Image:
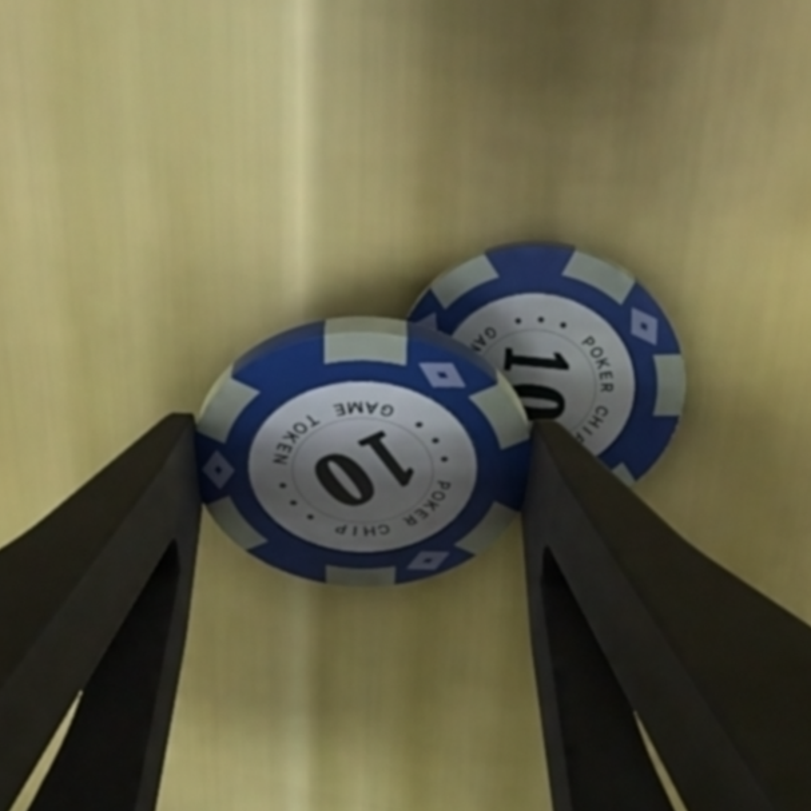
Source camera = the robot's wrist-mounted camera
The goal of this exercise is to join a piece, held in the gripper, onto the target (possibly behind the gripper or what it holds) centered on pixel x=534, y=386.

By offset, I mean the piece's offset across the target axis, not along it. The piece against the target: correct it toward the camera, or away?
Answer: toward the camera

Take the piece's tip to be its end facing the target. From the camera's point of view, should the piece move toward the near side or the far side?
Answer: Toward the near side.

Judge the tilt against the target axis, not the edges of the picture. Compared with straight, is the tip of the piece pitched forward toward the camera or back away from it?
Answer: The tip is pitched forward toward the camera.

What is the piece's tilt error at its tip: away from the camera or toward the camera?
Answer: The tip is off by 12.3° toward the camera.

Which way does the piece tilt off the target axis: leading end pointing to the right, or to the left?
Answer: Left

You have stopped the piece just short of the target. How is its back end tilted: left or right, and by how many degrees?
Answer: Right, 13.3°
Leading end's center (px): (363, 454)
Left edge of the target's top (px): (394, 346)
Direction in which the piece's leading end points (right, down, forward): [0.00, -0.56, 0.83]
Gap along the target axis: 22.5 mm
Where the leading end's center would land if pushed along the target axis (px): (395, 383)
